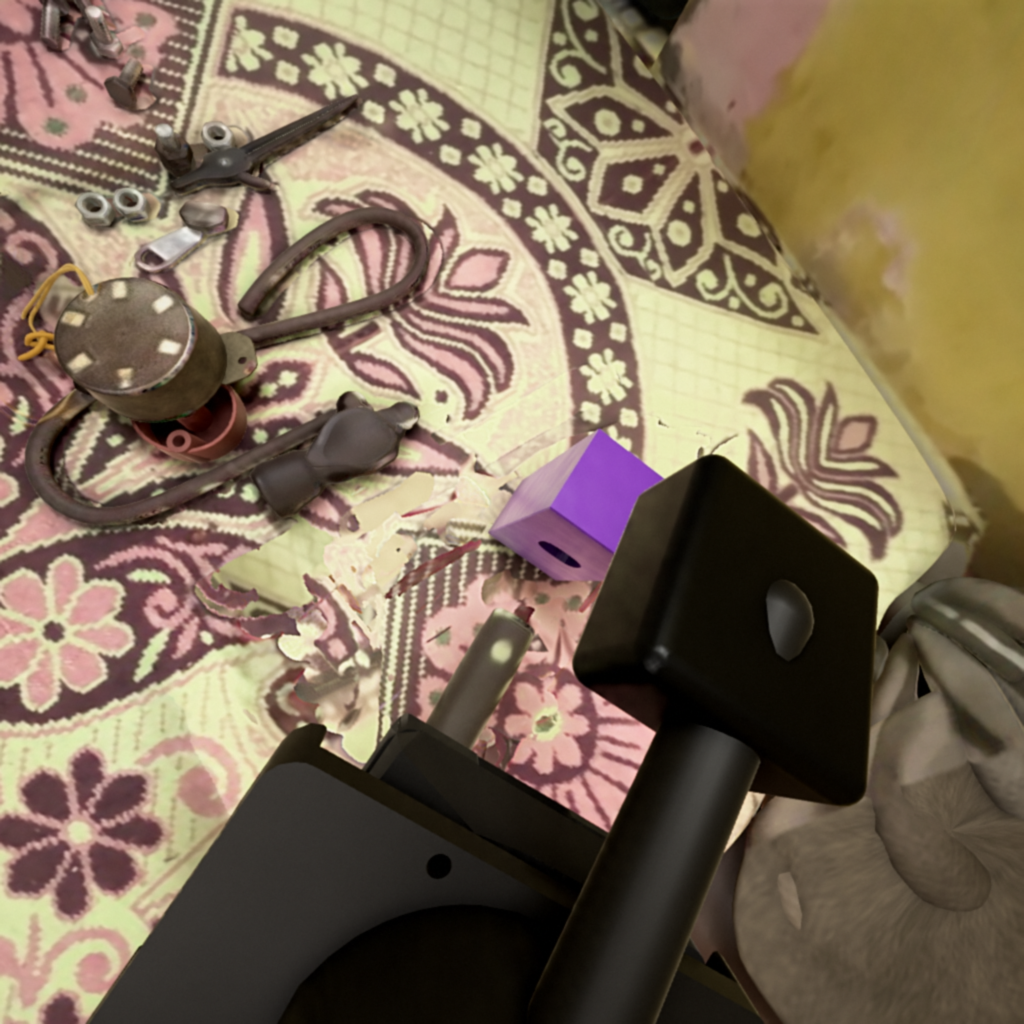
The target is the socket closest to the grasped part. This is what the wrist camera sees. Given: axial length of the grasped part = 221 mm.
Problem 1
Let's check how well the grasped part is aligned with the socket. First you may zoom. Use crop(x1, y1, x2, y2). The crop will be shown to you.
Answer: crop(350, 510, 630, 790)
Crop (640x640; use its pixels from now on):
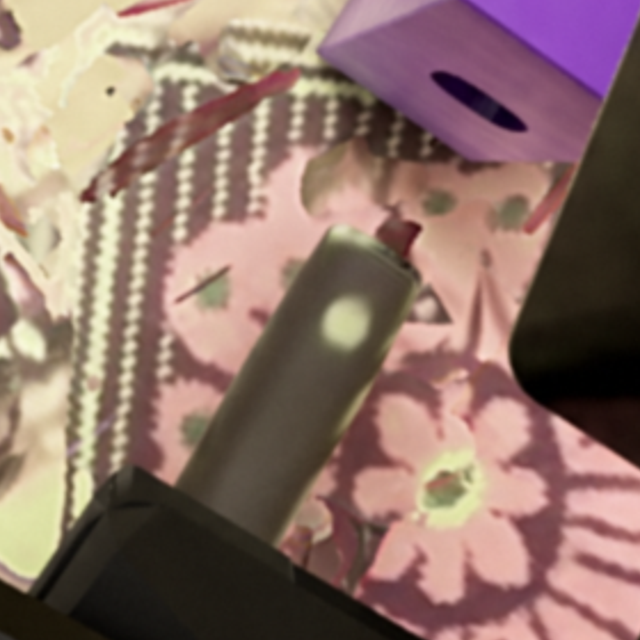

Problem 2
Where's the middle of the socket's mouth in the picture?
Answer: (478, 102)

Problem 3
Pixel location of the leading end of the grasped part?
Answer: (379, 248)

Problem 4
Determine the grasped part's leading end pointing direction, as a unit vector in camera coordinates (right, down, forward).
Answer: [0.50, -0.80, 0.33]

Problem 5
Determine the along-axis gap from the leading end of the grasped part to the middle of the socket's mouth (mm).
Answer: 33.3

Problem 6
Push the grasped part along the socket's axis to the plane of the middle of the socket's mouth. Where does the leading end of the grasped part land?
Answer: (477, 87)

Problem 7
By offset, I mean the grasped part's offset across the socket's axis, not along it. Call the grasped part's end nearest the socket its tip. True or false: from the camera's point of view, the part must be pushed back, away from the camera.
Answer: True

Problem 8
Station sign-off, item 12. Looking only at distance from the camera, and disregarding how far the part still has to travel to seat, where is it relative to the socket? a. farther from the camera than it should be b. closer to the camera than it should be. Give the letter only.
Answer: b

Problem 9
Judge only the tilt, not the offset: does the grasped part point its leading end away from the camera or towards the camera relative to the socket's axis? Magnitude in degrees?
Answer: 4 degrees away

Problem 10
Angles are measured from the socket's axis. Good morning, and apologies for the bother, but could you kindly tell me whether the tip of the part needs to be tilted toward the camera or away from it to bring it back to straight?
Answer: Toward

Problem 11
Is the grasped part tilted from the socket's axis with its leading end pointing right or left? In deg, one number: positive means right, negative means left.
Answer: -1
